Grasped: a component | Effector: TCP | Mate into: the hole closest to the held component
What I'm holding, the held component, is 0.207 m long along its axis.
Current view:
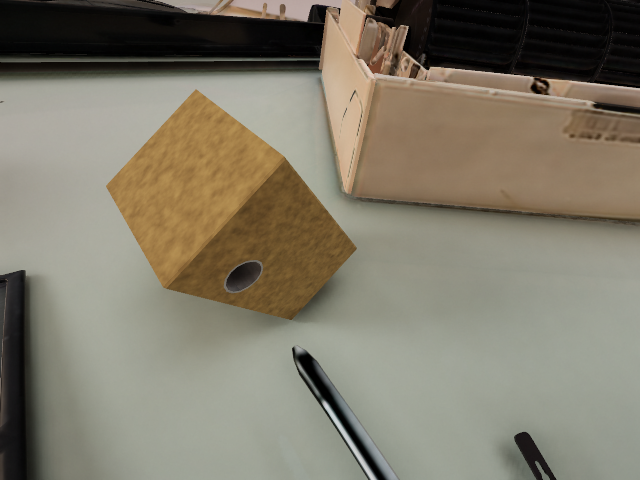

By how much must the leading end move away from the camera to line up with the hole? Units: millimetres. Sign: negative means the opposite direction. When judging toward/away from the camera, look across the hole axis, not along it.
-3.1
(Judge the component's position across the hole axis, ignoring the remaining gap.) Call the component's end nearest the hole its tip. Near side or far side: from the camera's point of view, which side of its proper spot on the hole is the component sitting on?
Far side
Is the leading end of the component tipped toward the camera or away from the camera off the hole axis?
Away
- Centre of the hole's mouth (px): x=244, y=276
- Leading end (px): x=294, y=346
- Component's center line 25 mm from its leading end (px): x=360, y=449
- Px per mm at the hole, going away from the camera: 2.1
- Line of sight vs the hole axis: 55°
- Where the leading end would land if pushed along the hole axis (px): x=245, y=283
